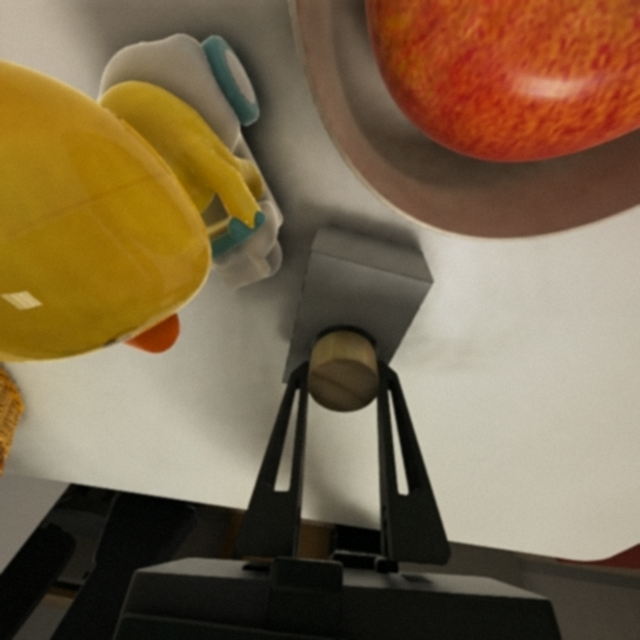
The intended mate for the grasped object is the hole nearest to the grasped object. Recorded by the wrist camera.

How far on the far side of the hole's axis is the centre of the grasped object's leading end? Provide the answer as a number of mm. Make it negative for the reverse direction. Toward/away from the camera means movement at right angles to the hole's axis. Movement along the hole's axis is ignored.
-0.1

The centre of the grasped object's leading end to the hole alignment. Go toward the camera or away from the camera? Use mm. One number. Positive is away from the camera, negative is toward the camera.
0.1

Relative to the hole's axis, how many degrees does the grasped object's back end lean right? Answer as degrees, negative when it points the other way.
3

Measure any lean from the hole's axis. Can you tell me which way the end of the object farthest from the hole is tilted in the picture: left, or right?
Right

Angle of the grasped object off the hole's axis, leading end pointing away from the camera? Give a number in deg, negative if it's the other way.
7
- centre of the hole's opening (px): [344, 351]
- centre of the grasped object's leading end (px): [343, 357]
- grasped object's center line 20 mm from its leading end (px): [343, 385]
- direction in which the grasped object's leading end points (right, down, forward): [0.07, -0.50, 0.87]
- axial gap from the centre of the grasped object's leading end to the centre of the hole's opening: 4.9 mm
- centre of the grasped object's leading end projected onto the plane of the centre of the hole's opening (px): [343, 350]
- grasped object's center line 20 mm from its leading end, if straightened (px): [340, 388]
